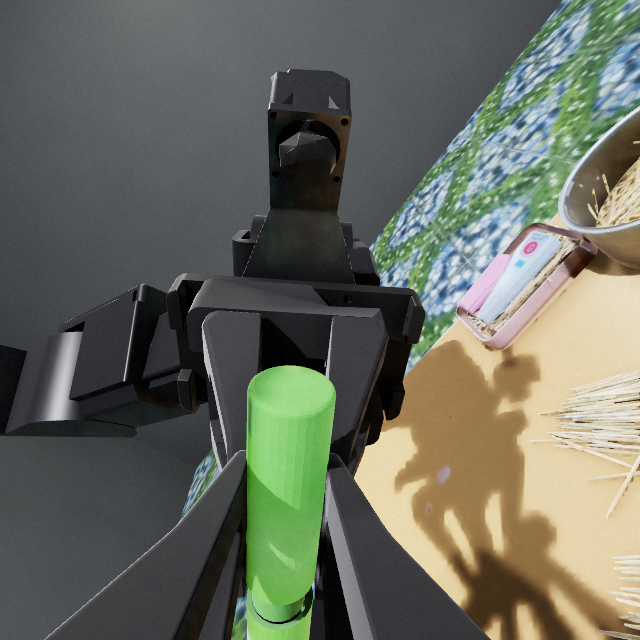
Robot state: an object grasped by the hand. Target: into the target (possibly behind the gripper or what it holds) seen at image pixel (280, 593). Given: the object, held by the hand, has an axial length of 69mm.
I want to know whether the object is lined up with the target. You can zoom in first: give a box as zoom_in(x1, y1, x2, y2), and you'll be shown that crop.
zoom_in(180, 410, 410, 640)
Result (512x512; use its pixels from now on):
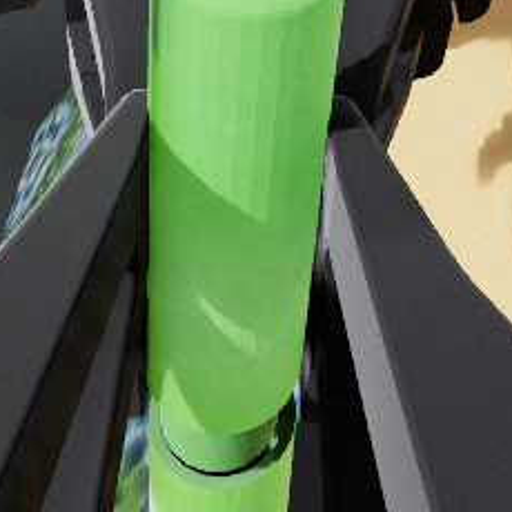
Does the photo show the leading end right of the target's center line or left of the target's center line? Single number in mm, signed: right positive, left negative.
-0.4
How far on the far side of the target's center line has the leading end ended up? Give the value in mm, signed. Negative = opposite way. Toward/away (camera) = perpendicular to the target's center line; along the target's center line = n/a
-1.8
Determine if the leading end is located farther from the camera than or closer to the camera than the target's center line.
Closer
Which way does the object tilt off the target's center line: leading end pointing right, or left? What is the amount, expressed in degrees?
1° left
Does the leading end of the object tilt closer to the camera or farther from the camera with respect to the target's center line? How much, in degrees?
1° closer
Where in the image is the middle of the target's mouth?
(222, 408)
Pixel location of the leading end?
(219, 409)
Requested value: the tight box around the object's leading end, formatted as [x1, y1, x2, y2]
[160, 354, 277, 472]
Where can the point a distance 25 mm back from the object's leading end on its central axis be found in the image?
(228, 268)
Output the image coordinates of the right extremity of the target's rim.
(285, 408)
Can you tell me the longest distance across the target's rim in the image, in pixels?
130
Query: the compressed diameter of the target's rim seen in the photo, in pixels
123
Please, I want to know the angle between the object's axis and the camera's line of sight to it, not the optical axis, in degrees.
33
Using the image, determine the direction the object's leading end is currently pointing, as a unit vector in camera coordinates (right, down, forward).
[-0.08, 0.91, 0.40]
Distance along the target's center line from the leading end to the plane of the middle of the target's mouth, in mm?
2.8 mm
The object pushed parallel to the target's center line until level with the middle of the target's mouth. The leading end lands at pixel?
(218, 423)
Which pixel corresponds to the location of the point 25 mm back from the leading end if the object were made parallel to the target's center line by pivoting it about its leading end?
(225, 271)
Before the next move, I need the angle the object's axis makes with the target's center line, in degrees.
1
